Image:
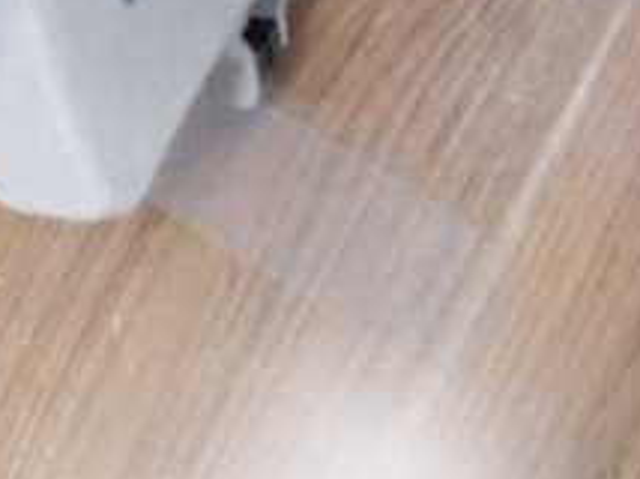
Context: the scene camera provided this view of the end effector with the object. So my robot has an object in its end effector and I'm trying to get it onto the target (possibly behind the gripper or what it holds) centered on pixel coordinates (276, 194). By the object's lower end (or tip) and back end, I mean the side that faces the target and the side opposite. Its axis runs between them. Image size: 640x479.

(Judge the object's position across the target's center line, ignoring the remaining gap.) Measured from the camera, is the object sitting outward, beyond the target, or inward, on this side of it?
Inward

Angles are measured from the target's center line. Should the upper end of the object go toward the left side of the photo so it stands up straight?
Yes

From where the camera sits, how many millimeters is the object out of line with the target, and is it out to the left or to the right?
14.8 mm, to the right

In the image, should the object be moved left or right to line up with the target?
Left

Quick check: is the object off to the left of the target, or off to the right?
It's off to the right.
